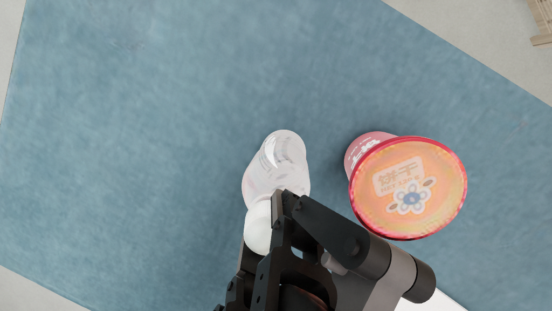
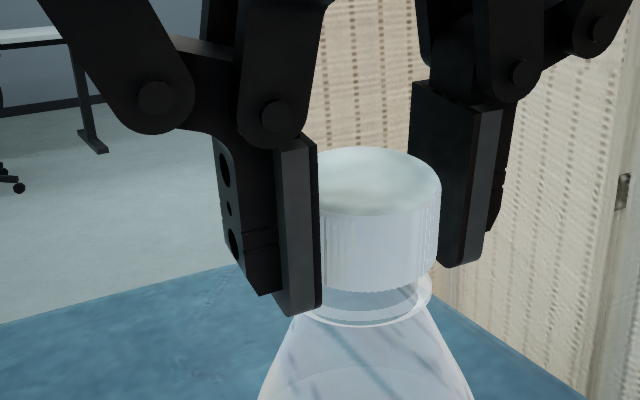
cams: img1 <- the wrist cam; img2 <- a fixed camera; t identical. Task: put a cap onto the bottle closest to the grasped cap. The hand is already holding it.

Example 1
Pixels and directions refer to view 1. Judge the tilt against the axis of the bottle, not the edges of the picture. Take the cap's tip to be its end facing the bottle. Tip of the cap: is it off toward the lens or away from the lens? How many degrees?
Toward the lens, 4.9°

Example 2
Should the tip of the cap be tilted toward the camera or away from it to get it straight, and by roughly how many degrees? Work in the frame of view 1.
Away from the camera, 4.9°

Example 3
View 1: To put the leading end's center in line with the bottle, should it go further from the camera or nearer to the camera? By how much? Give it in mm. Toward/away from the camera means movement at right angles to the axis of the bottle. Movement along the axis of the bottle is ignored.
0 mm
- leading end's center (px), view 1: [268, 219]
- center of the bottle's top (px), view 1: [269, 214]
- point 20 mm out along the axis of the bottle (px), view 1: [266, 229]
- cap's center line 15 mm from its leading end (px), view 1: [268, 234]
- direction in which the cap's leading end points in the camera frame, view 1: [-0.03, -0.37, 0.93]
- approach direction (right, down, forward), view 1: [0.08, -0.27, 0.96]
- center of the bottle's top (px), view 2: [360, 281]
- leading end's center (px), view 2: [361, 247]
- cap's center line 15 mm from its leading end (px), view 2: [363, 188]
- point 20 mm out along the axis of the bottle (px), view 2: [357, 198]
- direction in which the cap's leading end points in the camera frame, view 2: [0.02, 0.87, 0.49]
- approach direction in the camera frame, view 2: [0.05, 0.93, 0.35]
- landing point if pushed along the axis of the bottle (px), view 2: [362, 280]
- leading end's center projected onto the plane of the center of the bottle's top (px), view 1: [270, 214]
